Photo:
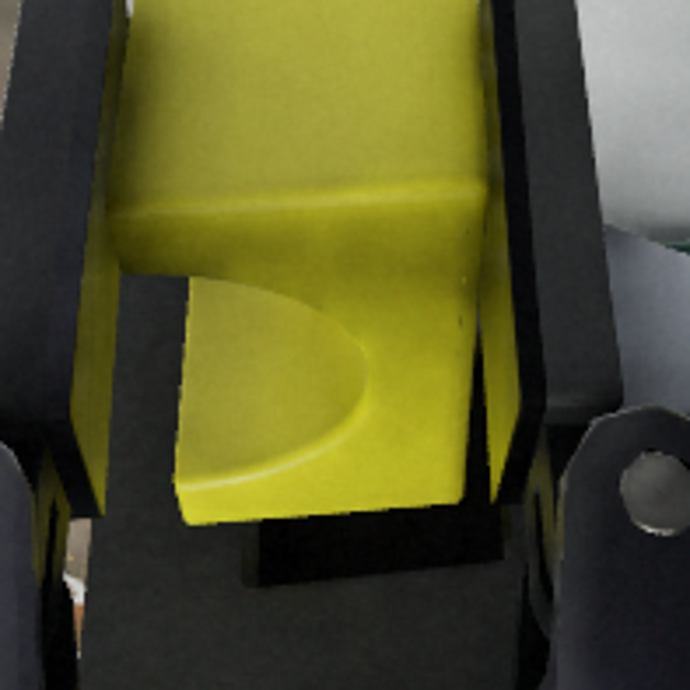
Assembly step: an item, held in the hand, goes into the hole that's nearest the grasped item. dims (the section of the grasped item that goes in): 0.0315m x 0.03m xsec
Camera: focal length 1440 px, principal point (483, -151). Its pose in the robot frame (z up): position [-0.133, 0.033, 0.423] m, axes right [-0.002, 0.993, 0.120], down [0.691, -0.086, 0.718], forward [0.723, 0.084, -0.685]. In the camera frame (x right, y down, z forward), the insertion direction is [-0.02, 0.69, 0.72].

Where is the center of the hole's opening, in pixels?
(375, 431)
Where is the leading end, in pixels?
(327, 375)
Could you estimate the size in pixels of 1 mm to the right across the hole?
8.2
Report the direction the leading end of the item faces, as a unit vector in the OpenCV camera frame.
[-0.03, 0.71, 0.70]
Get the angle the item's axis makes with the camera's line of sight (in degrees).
26 deg
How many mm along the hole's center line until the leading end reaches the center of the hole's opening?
19 mm
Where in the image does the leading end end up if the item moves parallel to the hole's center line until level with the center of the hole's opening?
(336, 442)
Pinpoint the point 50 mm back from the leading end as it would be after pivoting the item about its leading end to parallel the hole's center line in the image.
(292, 129)
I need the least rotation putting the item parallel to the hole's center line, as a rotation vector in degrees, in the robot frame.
[0, 2, 1]
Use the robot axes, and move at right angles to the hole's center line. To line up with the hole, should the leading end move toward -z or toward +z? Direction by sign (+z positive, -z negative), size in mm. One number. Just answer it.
-1
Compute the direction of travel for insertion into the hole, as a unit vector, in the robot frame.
[1.00, -0.02, 0.00]
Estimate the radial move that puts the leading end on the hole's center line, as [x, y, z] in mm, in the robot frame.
[0.1, 4.8, -0.8]
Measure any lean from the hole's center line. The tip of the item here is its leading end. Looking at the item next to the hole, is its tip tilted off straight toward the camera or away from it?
Its tip is tilted off toward the camera.
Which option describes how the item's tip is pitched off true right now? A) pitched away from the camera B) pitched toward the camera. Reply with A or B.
B
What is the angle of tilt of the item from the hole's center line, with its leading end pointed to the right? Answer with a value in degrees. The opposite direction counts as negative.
-1
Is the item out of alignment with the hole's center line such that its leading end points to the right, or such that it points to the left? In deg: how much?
Left, 1 deg
